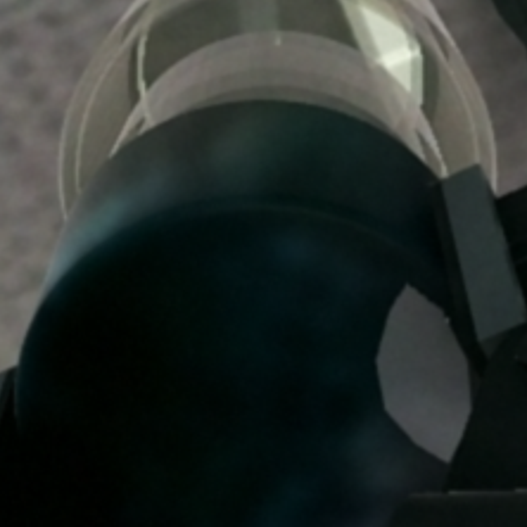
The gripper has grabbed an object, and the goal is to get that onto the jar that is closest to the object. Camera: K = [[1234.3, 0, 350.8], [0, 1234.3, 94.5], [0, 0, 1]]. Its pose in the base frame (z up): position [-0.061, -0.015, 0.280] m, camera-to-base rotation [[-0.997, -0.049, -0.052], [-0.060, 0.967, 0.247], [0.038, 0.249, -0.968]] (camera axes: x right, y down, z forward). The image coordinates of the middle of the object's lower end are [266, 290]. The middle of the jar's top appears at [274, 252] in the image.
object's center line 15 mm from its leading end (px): [264, 352]
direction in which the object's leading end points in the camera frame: [-0.04, -0.40, 0.92]
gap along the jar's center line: 6.0 mm
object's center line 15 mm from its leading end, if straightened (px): [263, 336]
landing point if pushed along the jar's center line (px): [267, 274]
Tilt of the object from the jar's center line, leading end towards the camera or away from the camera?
towards
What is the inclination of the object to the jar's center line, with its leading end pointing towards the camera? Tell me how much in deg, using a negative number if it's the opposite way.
9
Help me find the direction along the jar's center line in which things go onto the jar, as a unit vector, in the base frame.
[0.00, 0.00, -1.00]
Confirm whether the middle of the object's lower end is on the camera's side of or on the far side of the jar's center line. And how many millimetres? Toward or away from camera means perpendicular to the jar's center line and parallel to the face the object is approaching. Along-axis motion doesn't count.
far side, 3.4 mm
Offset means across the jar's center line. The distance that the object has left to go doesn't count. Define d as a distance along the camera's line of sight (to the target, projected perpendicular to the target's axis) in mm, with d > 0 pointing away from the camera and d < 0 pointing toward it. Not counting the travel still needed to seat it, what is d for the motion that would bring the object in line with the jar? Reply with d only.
-3.4
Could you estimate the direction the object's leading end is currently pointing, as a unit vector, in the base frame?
[0.01, -0.16, -0.99]
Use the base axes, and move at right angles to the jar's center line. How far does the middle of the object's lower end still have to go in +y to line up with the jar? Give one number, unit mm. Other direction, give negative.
-3.4
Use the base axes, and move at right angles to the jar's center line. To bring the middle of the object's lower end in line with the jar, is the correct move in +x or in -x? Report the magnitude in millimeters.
-x, 0.9 mm
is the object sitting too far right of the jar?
no
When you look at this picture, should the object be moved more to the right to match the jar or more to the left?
right
